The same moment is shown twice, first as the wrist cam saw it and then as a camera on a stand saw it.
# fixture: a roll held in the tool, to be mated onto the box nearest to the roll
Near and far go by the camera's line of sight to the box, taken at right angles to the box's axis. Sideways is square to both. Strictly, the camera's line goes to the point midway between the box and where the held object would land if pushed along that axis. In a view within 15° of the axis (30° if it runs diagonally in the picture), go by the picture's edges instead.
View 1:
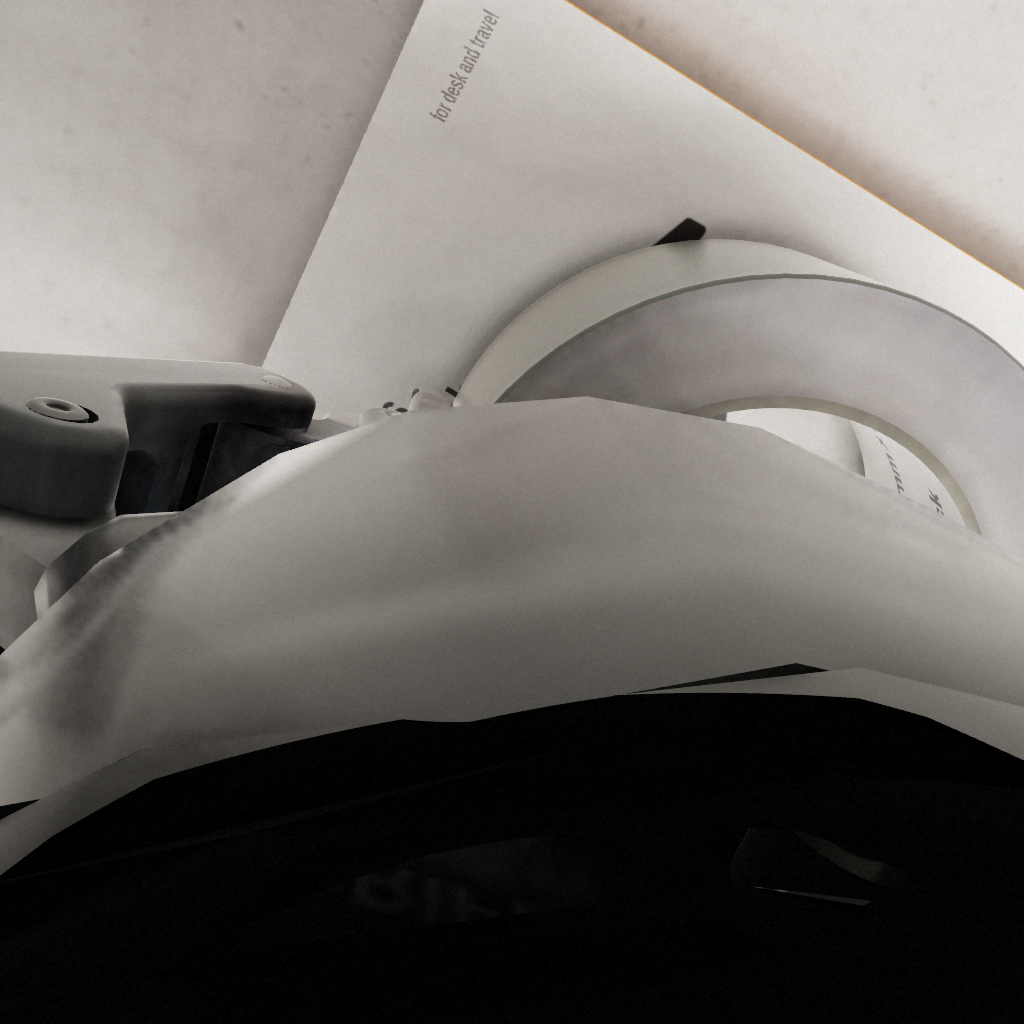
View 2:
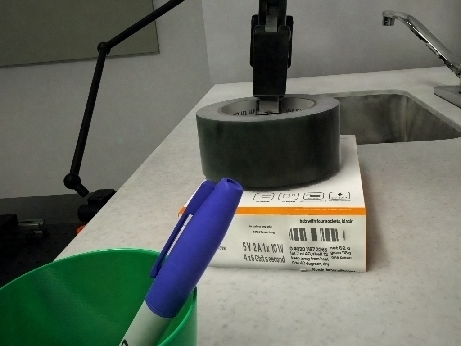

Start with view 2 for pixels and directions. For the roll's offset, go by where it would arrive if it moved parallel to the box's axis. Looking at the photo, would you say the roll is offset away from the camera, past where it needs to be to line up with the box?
Yes
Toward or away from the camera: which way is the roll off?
Away from the camera
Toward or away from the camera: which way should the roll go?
Toward the camera
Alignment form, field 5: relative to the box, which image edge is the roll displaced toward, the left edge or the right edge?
Left edge
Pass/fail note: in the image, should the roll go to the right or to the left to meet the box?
To the right
